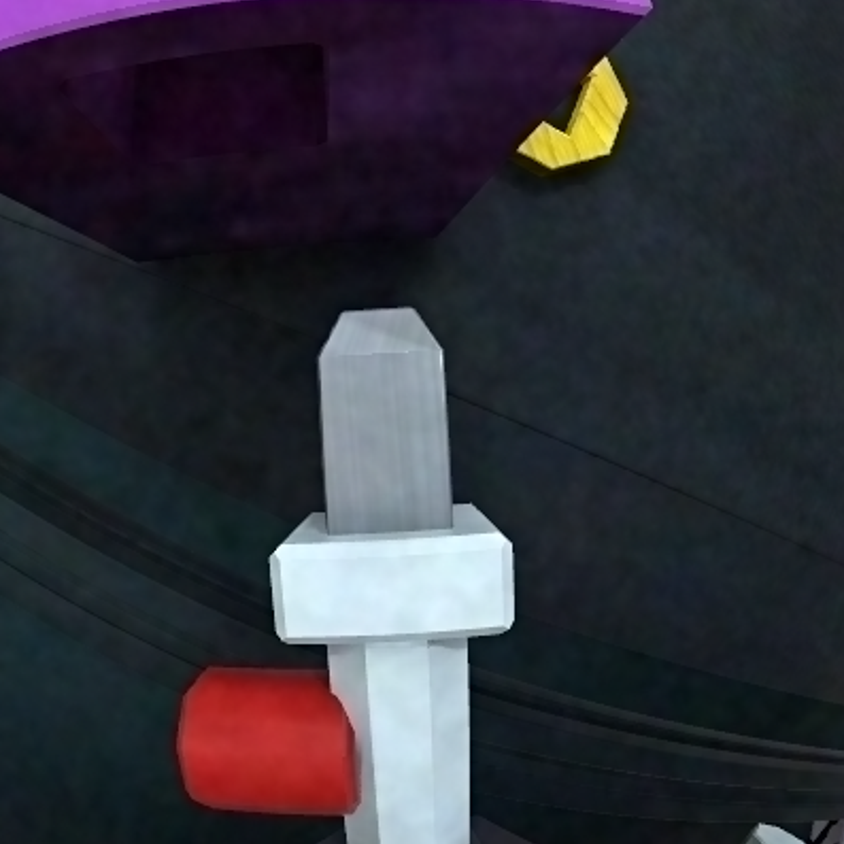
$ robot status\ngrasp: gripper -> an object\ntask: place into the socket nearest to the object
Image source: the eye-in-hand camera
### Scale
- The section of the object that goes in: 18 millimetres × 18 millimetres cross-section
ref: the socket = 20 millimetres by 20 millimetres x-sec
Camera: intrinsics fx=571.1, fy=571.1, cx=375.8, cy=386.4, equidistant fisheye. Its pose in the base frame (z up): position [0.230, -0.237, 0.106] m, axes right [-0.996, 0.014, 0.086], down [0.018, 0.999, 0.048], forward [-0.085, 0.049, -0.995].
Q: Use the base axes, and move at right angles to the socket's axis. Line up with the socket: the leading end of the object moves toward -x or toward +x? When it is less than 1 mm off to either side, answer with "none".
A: +x
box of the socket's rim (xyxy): [51, 41, 330, 166]
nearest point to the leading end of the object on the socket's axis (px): (217, 324)

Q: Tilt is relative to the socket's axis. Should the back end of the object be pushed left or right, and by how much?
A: Right, 2°

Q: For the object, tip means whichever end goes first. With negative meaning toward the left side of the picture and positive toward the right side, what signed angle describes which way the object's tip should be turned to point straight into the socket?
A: -2°
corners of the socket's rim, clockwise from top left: (51, 82), (330, 41), (328, 144), (134, 166)

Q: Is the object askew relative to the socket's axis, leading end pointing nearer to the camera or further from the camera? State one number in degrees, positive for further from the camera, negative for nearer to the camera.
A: 7

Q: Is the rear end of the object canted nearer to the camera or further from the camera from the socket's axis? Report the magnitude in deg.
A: nearer, 7 degrees
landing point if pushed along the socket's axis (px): (362, 123)

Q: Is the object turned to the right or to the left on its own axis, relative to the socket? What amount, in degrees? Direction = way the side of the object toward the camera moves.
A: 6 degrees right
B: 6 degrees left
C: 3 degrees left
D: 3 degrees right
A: B

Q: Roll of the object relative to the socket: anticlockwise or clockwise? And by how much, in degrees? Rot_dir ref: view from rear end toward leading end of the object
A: anticlockwise, 6 degrees

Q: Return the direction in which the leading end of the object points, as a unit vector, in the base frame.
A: [0.03, -0.99, -0.12]
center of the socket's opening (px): (210, 113)

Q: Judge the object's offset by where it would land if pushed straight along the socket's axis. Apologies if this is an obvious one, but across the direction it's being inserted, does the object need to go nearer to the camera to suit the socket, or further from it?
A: nearer

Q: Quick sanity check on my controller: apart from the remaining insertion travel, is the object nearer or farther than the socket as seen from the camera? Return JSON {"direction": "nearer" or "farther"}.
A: {"direction": "farther"}
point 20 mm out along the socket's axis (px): (219, 349)
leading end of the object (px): (378, 315)

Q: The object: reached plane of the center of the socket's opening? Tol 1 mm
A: no
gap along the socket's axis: 18 mm

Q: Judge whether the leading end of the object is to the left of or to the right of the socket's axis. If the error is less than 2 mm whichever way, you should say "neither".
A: right

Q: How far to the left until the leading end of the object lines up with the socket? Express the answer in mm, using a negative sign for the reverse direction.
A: 13
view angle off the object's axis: 79 degrees
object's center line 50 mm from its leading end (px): (407, 818)

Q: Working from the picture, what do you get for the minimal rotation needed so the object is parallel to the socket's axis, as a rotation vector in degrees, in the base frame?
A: [-7, 0, 2]
